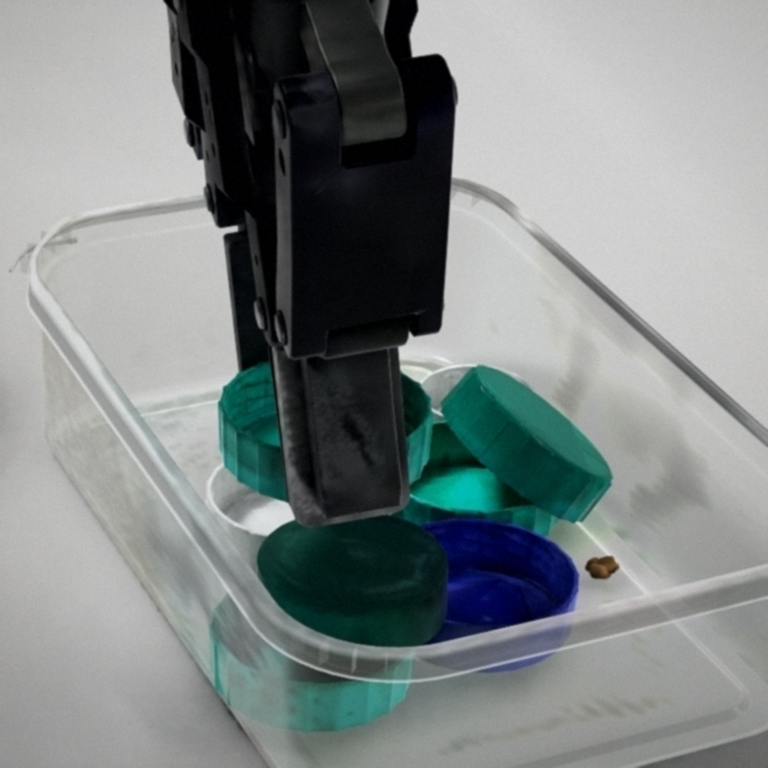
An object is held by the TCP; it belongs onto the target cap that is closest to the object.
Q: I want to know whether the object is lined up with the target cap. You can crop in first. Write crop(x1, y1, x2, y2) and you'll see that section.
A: crop(60, 298, 530, 768)
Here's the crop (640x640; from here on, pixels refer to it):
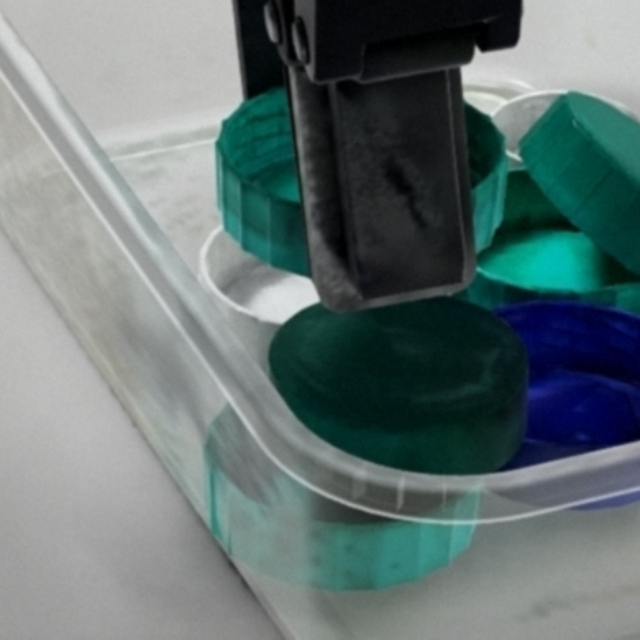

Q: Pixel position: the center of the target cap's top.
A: [398, 355]

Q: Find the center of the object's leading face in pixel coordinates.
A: [359, 217]

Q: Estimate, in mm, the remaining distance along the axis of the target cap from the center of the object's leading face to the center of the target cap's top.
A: 23.2 mm

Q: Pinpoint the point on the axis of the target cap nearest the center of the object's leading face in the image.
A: [404, 217]

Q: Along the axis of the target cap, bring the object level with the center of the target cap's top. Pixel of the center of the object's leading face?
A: [354, 356]

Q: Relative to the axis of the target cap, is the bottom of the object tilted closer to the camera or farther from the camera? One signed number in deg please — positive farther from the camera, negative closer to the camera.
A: -1

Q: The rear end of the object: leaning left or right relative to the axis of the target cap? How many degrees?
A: 0°

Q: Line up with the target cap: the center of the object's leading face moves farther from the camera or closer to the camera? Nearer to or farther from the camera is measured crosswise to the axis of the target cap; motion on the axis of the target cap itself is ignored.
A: farther

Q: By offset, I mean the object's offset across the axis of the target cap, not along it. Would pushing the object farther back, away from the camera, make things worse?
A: No
